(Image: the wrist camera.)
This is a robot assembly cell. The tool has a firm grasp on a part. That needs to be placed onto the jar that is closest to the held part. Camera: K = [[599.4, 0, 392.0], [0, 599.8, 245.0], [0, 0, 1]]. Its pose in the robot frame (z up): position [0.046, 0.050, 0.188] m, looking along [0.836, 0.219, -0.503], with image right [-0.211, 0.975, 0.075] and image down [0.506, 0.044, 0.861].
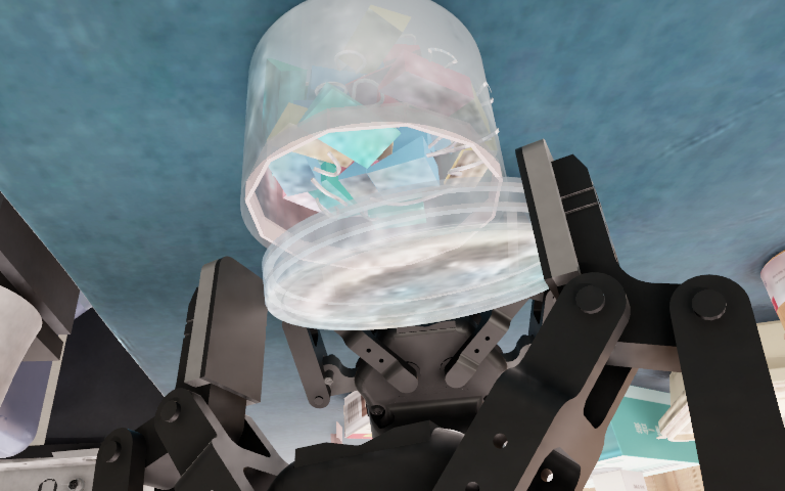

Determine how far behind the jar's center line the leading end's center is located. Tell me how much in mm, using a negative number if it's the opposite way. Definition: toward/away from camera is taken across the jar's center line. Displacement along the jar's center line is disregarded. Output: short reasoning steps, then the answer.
Leading end at (423, 251), jar at (375, 209)
Gap along the axis ≈ 28.9 mm
Pushed straight on, it lands at (414, 178)
Its miss has a component of 26.6 px toward the viewer
Scale that way ≈ 1.62 px/mm
Offset = 26.6 / 1.62 = 16.4 mm
Answer: -16.4

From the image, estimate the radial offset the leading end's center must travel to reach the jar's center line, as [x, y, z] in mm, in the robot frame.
[19.8, -9.9, 0.0]

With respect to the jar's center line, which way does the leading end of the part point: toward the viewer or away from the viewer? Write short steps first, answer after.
Leading end at (423, 251)
10 mm back along its center line: (428, 281)
If it were straight, that would be at (426, 279)
The difference has a component of 2.5 px away from the viewer
At about 1.44 px/mm, that's 2.5 / 1.44 = 1.7 mm
Its tail end leans asin(1.7 / 10) = 10° that way, so its leading end points toward the viewer
Answer: toward

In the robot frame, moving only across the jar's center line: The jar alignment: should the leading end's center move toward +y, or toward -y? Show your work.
Move to the right ≈ -14.8 mm, along [-0.27, 0.96, 0.00]
Move away from the viewer ≈ 16.5 mm, along [0.96, 0.27, 0.00]
y: -14.8 × 0.96 + 16.5 × 0.27 = -9.8 mm
Answer: -y

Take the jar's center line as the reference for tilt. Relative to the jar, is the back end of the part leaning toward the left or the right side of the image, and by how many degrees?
Toward the right side, 4 degrees

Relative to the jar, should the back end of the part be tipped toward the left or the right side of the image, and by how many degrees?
Toward the left side, 4 degrees

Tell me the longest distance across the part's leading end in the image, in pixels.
327

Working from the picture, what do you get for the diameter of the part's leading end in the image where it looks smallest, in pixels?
109

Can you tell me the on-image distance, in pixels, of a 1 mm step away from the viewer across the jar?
1.5

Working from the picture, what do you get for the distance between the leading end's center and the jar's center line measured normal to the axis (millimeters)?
22.2
